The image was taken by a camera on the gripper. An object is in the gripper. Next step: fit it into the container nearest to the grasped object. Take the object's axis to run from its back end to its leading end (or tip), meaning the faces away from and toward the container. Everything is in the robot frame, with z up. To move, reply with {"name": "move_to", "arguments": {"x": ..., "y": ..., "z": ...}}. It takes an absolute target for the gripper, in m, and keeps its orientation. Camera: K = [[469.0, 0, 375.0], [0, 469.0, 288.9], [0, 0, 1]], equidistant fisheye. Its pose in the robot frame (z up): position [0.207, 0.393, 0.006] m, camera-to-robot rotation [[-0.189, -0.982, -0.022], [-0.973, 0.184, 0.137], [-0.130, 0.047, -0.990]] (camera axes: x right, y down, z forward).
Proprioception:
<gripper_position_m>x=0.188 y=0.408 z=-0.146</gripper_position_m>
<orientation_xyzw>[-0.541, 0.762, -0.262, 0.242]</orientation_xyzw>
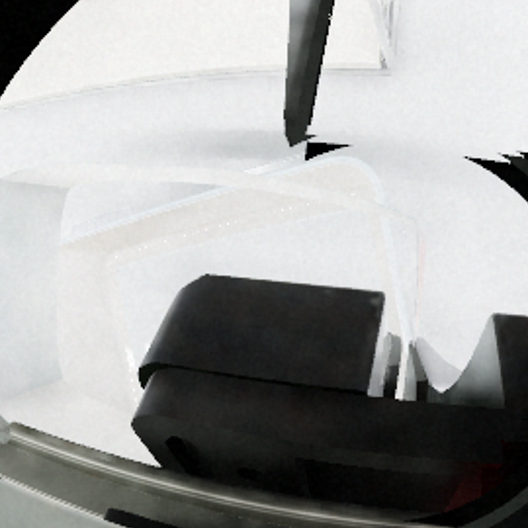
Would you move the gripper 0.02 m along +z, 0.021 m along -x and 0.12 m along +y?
{"name": "move_to", "arguments": {"x": 0.167, "y": 0.528, "z": -0.126}}
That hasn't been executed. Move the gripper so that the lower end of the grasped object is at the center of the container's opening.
{"name": "move_to", "arguments": {"x": 0.181, "y": 0.419, "z": -0.152}}
